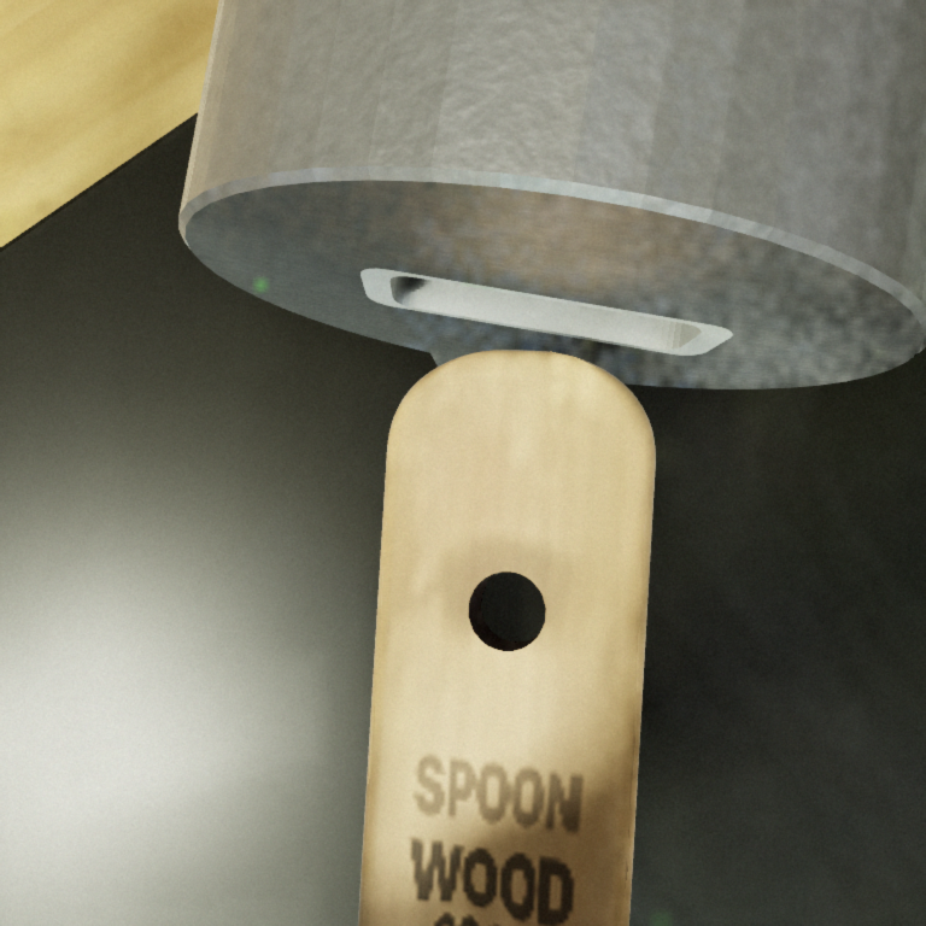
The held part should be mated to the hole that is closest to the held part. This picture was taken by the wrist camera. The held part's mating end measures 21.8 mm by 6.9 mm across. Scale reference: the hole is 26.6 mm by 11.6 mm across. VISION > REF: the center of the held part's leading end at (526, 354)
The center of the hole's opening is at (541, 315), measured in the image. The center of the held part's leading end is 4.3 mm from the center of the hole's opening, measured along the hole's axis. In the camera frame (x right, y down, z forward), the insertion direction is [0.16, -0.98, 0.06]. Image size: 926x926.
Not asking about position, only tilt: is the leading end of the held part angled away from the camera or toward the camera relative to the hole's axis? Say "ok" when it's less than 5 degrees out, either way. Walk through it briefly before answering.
Leading end at (526, 354)
30 mm back along its center line: (504, 719)
If it were straight, that would be at (468, 715)
The difference has a component of 1.0 px away from the camera
At about 2.37 px/mm, that's 1.0 / 2.37 = 0.4 mm
Its back end leans asin(0.4 / 30) = 1° that way, so its leading end points toward the camera
Answer: ok
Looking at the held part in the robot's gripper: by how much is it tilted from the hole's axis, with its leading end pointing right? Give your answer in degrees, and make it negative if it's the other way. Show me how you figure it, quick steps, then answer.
Leading end at (526, 354)
30 mm back along its center line: (504, 719)
If it were straight, that would be at (468, 715)
The difference has a component of 37.1 px right
At about 12.33 px/mm, that's 37.1 / 12.33 = 3.0 mm
Its back end leans asin(3.0 / 30) = 6° that way, so its leading end points left
Answer: -6
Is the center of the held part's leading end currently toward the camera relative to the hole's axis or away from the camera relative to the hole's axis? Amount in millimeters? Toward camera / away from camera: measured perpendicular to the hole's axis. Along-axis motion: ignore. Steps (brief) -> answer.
Leading end at (526, 354), hole at (541, 315)
Gap along the axis ≈ 4.3 mm
Pushed straight in, it lands at (534, 303)
Its miss has a component of 10.7 px toward the camera
Scale that way ≈ 2.7 px/mm
Offset = 10.7 / 2.7 = 4.0 mm
Answer: Toward, 4.0 mm
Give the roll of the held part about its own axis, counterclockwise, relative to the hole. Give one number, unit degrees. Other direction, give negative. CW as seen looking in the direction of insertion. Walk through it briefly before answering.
Across its leading end, its midline runs from (446, 351) to (608, 356)
Matched to the hole, that would run from (445, 348) to (607, 359)
So it's rolled about 12° counterclockwise
Answer: 12
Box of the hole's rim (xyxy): [388, 272, 709, 352]
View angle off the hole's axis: 77 degrees
